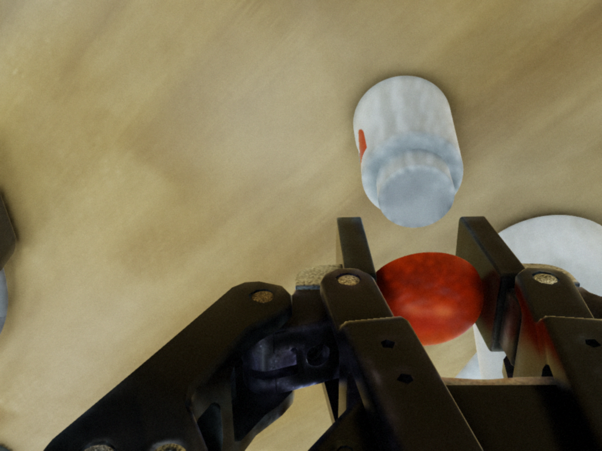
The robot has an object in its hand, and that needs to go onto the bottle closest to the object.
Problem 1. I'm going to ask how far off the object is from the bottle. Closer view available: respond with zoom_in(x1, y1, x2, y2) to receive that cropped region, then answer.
zoom_in(290, 100, 560, 370)
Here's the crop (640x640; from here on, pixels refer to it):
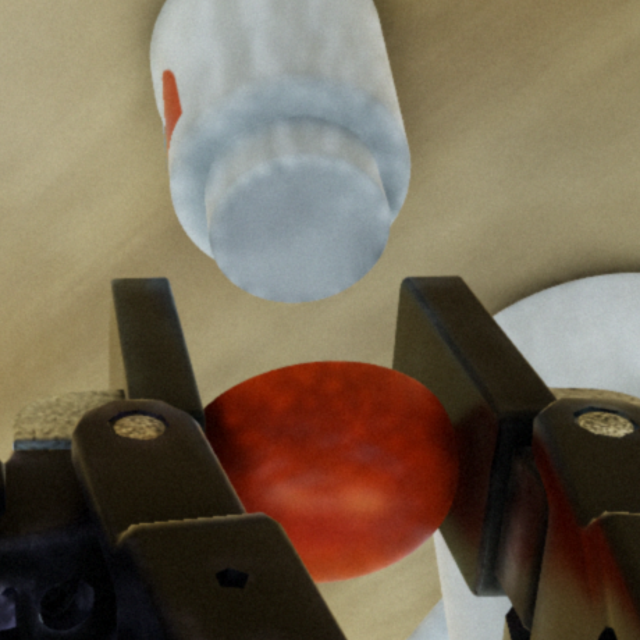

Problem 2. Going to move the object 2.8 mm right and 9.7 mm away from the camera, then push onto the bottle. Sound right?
No. That move goes the wrong way. Tilt the object's back end 9° towards the camera, pivoting on its leading end. Move the object 2.8 mm right and 9.7 mm towards the camera. Then guide it straight on.

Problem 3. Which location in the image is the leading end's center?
(312, 448)

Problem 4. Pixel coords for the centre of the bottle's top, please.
(299, 234)

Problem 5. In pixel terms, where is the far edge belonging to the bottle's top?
(311, 305)

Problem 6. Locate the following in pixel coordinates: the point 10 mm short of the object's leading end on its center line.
(327, 522)

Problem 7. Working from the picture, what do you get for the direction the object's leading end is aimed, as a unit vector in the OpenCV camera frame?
[-0.01, -0.71, 0.71]

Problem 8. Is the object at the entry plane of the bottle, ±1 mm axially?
no

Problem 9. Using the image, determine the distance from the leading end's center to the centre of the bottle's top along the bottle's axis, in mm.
27.4 mm

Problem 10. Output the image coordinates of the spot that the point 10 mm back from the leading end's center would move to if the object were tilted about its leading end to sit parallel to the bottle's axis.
(324, 513)

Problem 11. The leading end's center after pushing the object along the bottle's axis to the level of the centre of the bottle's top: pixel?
(287, 300)
